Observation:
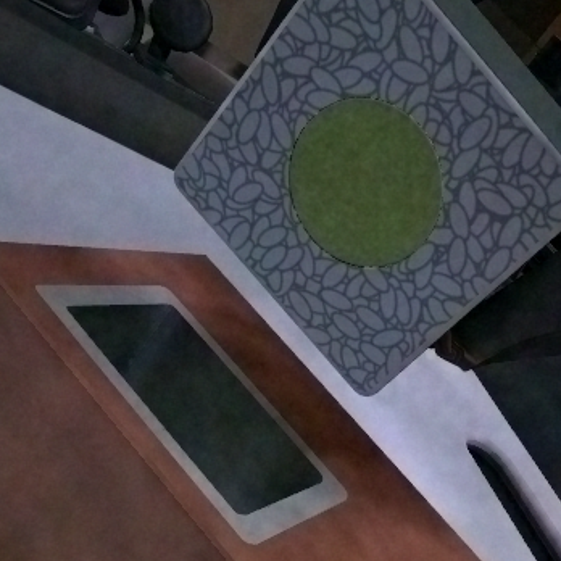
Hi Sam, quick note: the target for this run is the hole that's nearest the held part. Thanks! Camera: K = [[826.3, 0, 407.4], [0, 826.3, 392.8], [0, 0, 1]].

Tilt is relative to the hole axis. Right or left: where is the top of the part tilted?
right

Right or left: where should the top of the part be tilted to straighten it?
left

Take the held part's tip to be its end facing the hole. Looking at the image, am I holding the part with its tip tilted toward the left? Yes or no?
Yes

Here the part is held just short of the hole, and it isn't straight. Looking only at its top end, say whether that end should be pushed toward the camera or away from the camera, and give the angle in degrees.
Away from the camera, 8°

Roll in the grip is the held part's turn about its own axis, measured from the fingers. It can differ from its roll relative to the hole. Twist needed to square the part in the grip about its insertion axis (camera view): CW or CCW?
CW

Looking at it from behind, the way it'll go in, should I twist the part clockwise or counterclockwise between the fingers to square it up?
clockwise

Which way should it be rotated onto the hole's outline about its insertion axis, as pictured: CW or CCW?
CW

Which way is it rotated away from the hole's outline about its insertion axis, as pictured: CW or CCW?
CCW

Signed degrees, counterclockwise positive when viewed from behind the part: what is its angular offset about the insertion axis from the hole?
+13
